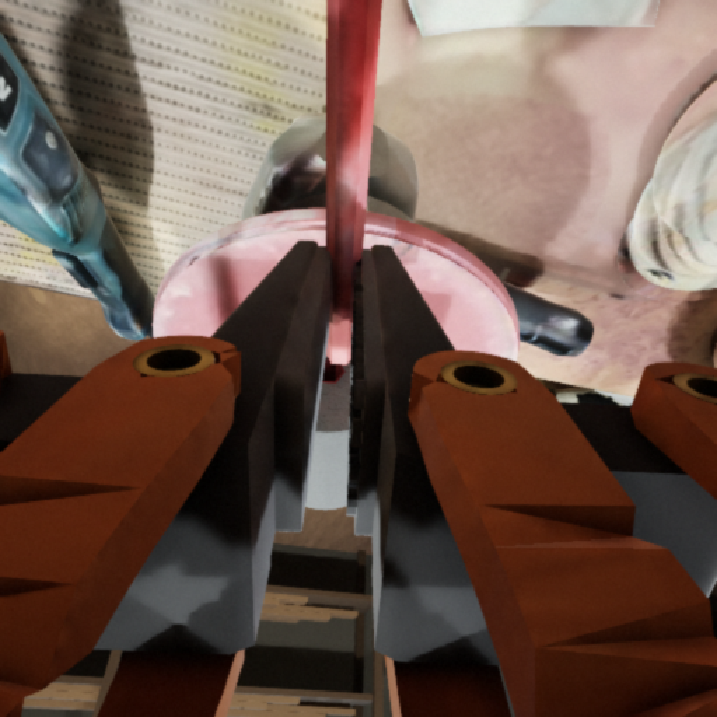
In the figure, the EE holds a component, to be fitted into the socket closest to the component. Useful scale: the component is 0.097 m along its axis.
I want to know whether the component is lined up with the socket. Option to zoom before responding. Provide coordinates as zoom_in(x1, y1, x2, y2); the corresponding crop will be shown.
zoom_in(270, 240, 480, 450)
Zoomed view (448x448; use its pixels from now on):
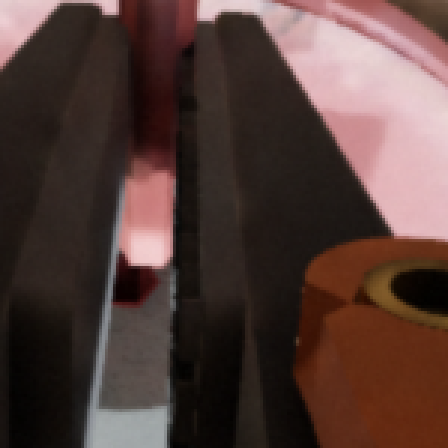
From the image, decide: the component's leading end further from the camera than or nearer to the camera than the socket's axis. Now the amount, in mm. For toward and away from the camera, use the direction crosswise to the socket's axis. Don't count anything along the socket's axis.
4 mm nearer
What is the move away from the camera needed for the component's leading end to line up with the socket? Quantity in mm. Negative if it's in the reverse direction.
4
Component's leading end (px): [148, 244]
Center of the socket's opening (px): [122, 279]
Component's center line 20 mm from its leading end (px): [153, 127]
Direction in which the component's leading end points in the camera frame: [-0.05, 0.61, 0.79]
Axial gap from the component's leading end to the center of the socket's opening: 12 mm
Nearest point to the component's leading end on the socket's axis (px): [124, 219]
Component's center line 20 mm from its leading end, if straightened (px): [154, 126]
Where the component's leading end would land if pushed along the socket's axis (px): [145, 303]
